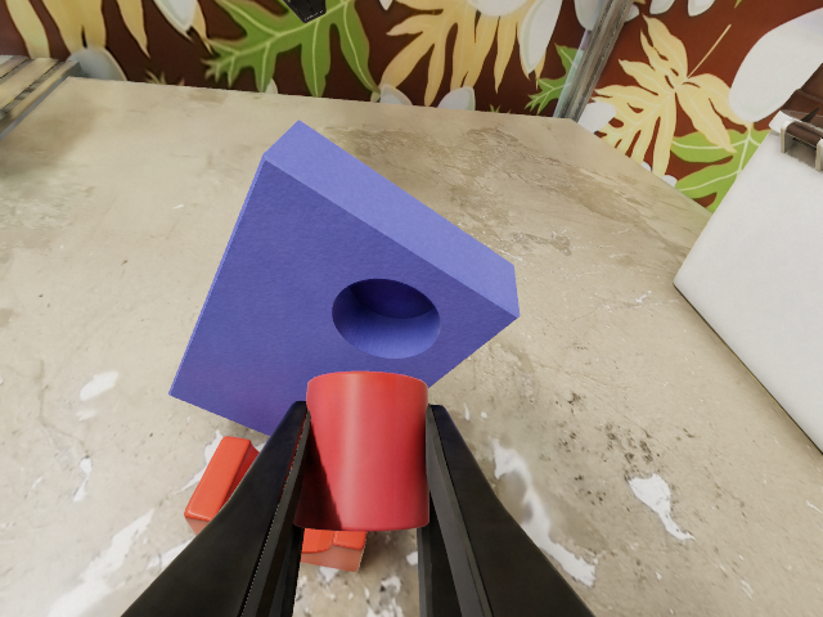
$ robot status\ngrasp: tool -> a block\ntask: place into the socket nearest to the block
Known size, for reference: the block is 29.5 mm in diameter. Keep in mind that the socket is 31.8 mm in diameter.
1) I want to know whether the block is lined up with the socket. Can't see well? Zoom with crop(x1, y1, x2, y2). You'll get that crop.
crop(130, 207, 540, 617)
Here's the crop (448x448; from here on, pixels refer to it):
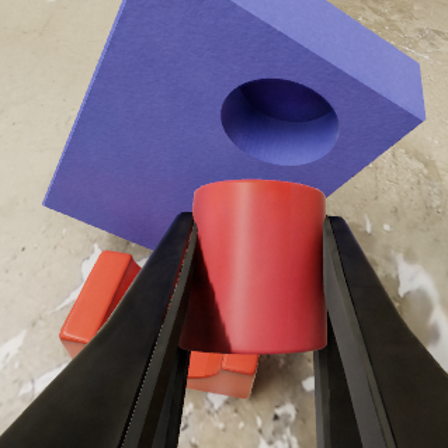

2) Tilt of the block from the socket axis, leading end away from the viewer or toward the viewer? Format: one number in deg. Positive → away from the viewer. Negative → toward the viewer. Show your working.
If it were straight, the block would be seen about 54° from end-on
It's seen about 78° from end-on
Its back end leans 78 - 54 = 24° away from the viewer, so its leading end points toward the viewer
Final answer: -24

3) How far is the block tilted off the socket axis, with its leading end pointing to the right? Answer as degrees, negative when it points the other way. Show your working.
Leading end at [261, 194]
30 mm back along its center line: [253, 343]
If it were straight, that would be at [227, 332]
The difference has a component of 29.6 px to the right
At about 5.32 px/mm, that's 29.6 / 5.32 = 5.6 mm
Its back end leans asin(5.6 / 30) = 11° that way, so its leading end points to the left
Final answer: -11

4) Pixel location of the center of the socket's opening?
[279, 125]

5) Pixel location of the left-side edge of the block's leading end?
[194, 191]

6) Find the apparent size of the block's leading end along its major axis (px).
132 px

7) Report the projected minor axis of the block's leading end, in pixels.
28 px

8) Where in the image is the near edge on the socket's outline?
[290, 80]

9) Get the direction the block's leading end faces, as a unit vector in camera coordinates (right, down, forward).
[0.01, -0.92, 0.39]

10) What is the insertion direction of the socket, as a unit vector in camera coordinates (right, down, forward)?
[0.12, -0.67, 0.74]

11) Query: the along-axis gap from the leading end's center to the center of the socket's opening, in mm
22.5 mm

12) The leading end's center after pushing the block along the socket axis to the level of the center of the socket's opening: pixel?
[277, 126]
